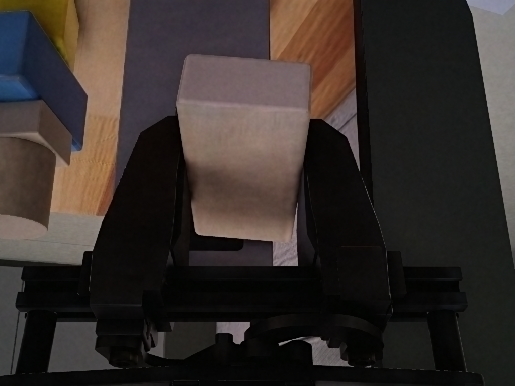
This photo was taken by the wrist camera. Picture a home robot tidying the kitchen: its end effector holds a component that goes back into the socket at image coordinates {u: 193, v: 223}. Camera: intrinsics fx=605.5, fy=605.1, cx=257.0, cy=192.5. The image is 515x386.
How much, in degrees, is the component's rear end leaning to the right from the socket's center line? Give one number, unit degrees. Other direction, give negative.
1
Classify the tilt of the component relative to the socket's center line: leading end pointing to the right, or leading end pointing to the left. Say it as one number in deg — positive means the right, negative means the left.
-1
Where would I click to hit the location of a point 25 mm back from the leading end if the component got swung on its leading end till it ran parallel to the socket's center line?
[245, 187]
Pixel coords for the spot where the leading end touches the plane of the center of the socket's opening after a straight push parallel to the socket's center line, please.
[245, 220]
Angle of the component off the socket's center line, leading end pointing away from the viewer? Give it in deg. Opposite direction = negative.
-10
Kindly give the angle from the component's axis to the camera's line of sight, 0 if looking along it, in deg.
29
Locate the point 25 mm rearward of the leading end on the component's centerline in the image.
[245, 172]
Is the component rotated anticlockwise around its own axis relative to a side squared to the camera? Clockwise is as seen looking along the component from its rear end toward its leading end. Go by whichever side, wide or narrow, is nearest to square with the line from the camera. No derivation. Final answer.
no
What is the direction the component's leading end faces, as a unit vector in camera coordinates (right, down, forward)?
[-0.02, 0.52, 0.85]
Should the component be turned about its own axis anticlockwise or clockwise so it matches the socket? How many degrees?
5 degrees anticlockwise
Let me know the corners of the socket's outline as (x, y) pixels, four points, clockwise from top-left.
[145, 196], [243, 196], [243, 250], [141, 250]
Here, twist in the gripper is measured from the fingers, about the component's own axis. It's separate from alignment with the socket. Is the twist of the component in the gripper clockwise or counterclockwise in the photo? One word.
clockwise
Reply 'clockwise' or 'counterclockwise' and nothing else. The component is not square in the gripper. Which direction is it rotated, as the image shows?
clockwise
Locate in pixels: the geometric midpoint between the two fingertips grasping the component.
[244, 144]
